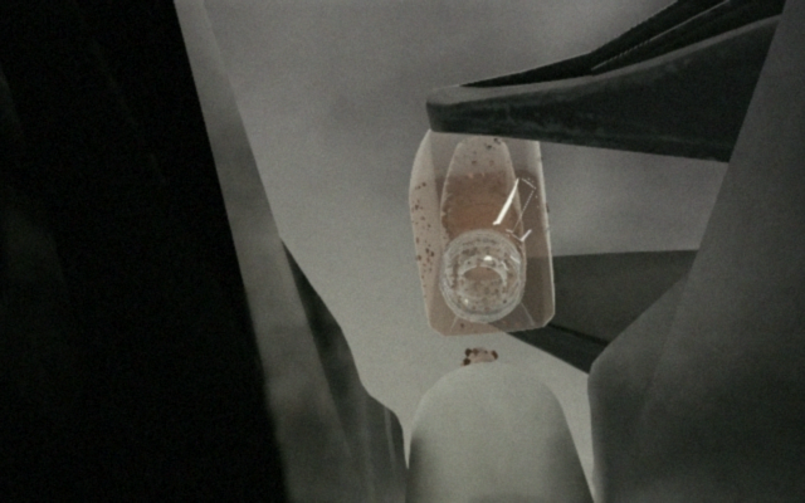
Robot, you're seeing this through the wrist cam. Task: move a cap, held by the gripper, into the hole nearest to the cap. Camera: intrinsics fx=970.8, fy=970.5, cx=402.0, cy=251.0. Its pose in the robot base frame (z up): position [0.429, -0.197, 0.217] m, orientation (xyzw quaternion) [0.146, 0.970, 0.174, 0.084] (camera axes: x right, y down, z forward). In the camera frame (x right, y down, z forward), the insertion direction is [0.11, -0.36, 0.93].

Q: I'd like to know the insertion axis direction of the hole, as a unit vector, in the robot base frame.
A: [0.00, 0.00, -1.00]

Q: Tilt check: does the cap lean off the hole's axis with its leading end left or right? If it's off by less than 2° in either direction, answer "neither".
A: Left

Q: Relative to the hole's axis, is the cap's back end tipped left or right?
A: Right

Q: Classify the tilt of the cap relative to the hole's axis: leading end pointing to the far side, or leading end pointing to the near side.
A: Far side

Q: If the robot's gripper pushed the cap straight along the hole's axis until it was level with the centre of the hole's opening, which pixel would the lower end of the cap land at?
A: (484, 300)

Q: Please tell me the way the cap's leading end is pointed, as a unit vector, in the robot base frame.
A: [0.12, 0.15, -0.98]

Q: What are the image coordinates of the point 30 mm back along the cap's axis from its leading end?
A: (491, 460)

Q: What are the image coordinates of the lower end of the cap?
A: (479, 360)

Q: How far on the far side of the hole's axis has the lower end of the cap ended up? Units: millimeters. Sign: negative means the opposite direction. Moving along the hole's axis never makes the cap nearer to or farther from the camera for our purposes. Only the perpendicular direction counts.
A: 2

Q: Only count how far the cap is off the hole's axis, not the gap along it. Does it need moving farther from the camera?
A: No.

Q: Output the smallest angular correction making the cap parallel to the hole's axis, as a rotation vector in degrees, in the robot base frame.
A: [-9, 7, 0]

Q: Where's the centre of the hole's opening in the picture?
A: (481, 288)

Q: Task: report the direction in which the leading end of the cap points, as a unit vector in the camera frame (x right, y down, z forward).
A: [0.04, -0.19, 0.98]

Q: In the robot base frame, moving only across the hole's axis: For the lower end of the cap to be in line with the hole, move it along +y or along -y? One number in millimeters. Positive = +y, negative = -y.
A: -2

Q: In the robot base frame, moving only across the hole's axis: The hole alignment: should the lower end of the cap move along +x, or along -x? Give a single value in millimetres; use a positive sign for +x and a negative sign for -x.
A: 0
